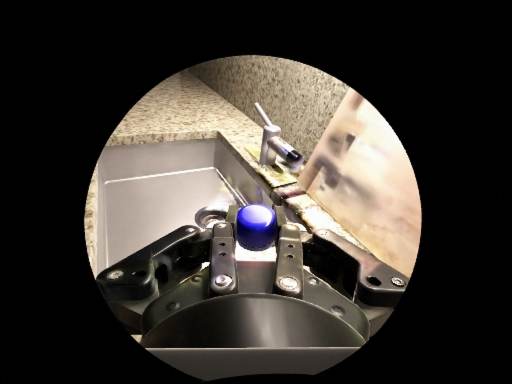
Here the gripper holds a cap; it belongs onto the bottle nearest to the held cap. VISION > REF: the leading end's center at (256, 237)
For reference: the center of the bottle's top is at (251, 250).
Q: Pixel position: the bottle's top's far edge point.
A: (253, 239)

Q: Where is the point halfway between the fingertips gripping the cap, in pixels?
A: (255, 217)

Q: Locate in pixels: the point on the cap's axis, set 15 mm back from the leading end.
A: (256, 222)

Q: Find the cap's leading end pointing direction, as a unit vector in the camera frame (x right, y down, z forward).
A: [0.01, 0.83, 0.56]

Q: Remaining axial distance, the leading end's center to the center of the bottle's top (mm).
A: 11.5 mm

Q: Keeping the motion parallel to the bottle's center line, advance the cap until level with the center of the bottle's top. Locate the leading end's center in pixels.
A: (254, 247)

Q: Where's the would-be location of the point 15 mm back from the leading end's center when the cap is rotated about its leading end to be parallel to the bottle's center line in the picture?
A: (258, 223)

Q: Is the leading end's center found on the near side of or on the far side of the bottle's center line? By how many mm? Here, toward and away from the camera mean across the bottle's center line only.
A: Far side, 4.4 mm

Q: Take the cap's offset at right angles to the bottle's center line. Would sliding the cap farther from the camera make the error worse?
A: Yes

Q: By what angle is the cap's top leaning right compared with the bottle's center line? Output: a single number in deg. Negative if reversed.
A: -8

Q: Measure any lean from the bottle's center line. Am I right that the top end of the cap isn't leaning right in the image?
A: Yes
